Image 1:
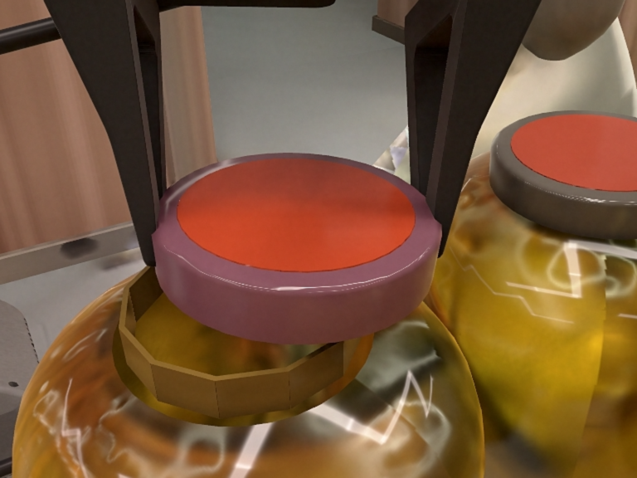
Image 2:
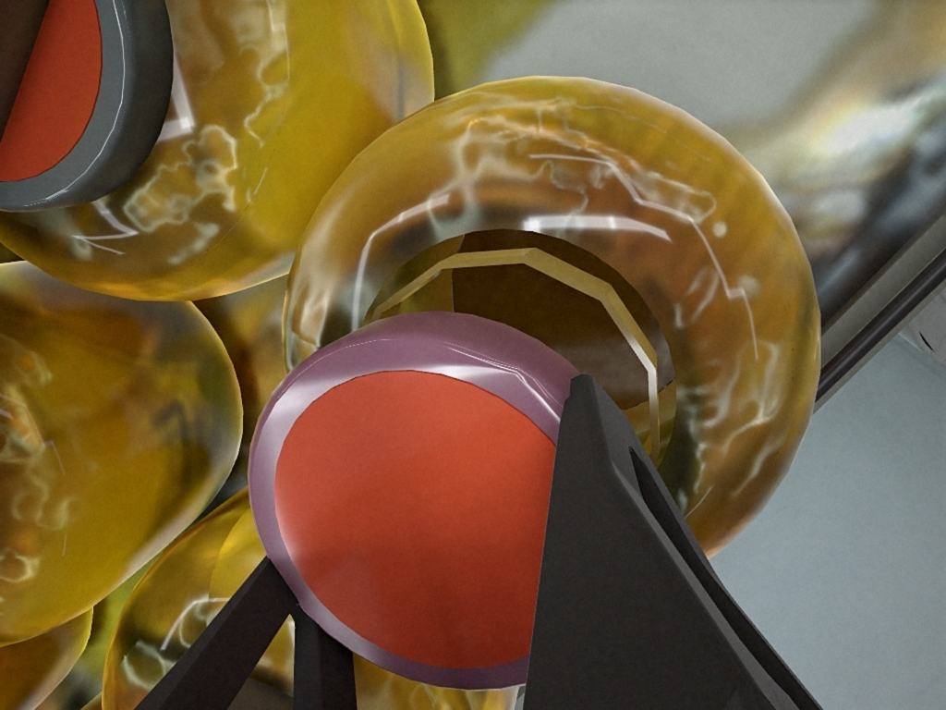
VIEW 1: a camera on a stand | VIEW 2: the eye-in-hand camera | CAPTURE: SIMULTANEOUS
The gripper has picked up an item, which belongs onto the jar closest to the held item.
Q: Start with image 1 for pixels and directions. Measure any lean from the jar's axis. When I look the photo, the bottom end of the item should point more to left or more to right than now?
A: right
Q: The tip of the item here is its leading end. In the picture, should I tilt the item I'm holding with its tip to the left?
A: No
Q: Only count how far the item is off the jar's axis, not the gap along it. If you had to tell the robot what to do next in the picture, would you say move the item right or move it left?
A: I'd say move it left.
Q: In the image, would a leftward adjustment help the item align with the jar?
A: Yes
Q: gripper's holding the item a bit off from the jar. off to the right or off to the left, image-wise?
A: to the right
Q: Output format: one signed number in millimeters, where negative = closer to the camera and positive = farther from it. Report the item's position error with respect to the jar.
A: 8.0
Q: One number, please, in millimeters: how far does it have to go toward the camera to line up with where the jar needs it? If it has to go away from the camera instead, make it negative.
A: +8.0 mm
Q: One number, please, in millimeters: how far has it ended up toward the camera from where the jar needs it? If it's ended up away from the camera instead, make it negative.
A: -8.0 mm
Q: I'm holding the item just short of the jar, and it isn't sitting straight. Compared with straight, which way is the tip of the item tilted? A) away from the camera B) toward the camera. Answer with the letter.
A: B
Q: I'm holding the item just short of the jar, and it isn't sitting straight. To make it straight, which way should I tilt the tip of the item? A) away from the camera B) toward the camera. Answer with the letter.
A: A
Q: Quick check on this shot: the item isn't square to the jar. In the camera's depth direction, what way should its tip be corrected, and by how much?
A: Away from the camera, 1.6°
